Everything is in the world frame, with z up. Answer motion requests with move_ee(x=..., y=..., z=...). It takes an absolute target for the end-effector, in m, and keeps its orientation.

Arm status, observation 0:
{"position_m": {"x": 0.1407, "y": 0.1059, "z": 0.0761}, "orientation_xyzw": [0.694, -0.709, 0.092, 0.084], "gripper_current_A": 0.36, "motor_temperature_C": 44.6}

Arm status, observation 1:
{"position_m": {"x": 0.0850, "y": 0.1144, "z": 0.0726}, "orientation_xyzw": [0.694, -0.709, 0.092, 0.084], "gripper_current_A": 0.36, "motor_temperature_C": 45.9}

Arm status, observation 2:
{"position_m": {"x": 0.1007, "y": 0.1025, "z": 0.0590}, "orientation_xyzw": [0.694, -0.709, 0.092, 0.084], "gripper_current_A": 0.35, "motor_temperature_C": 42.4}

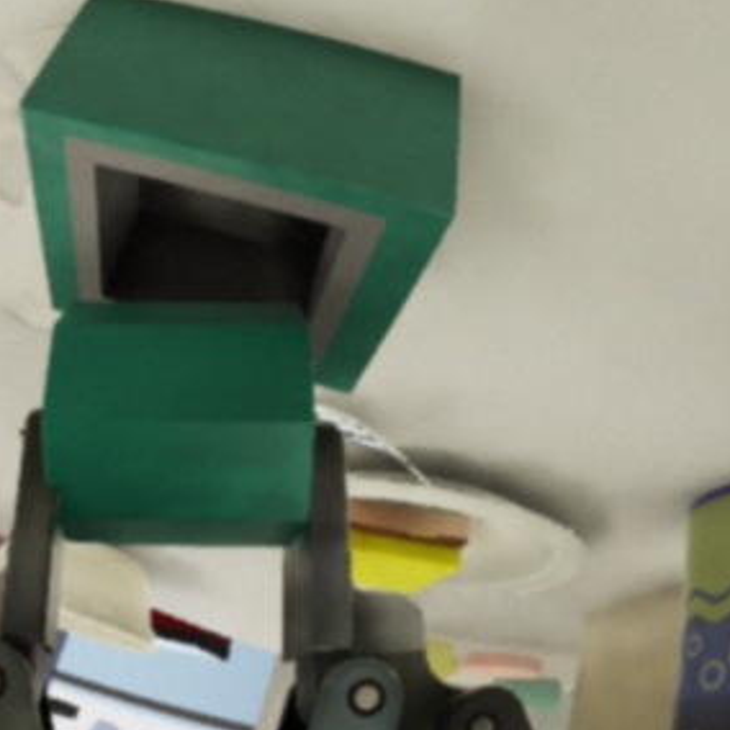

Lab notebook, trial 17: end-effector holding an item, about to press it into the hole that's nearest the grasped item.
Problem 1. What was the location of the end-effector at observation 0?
{"x": 0.1407, "y": 0.1059, "z": 0.0761}
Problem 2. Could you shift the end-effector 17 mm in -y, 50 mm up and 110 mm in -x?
move_ee(x=-0.0093, y=0.0855, z=0.1090)
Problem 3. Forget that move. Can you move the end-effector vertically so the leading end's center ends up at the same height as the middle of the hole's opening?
move_ee(x=0.1007, y=0.1025, z=0.0532)
